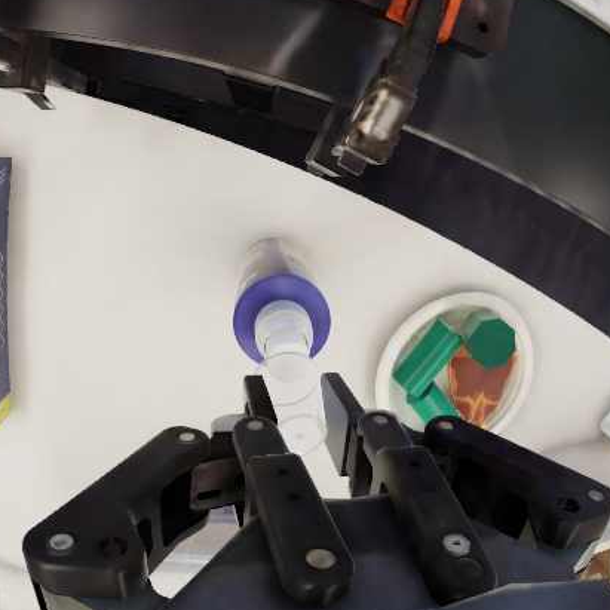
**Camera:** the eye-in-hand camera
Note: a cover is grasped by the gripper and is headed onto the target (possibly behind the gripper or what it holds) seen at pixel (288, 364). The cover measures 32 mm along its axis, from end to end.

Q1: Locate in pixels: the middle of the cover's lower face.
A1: [285, 379]
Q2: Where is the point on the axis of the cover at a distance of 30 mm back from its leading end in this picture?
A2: [298, 433]
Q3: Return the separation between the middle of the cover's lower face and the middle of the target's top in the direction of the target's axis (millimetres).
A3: 13.1 mm
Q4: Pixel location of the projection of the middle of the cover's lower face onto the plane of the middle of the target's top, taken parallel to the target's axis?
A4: [284, 365]
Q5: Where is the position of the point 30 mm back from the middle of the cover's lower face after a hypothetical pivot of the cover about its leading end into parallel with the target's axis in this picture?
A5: [290, 418]
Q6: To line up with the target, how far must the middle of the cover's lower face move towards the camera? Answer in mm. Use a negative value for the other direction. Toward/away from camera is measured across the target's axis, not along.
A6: 0.3
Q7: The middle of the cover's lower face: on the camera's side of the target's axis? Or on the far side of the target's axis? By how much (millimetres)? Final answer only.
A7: Far side, 0.3 mm
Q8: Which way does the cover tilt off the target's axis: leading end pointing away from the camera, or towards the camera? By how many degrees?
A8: Towards, 13°
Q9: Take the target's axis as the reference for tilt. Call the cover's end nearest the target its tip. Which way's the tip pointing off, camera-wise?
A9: Toward the camera.
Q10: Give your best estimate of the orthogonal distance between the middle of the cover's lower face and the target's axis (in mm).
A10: 1.9 mm
